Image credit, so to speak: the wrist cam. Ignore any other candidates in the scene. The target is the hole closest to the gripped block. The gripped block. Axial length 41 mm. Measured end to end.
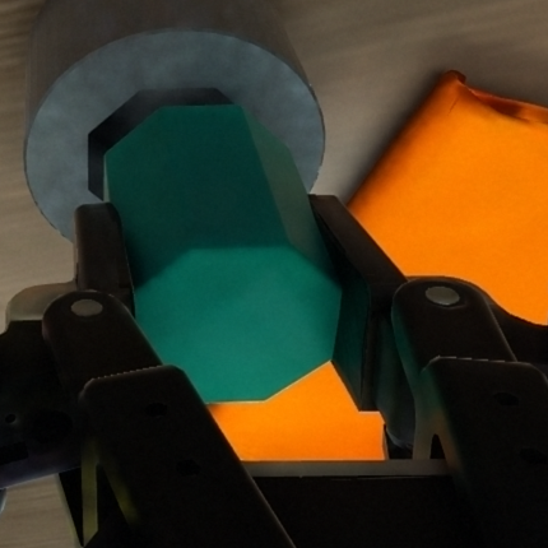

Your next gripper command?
Move the gripped block 3 mm to the left and 5 mm further from the camera. Then push it straight in.

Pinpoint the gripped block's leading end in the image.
(194, 180)

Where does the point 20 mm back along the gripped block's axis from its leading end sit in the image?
(210, 246)

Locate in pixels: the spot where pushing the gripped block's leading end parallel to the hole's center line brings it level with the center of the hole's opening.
(185, 140)

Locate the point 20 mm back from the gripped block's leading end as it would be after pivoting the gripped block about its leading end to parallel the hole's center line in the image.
(209, 248)
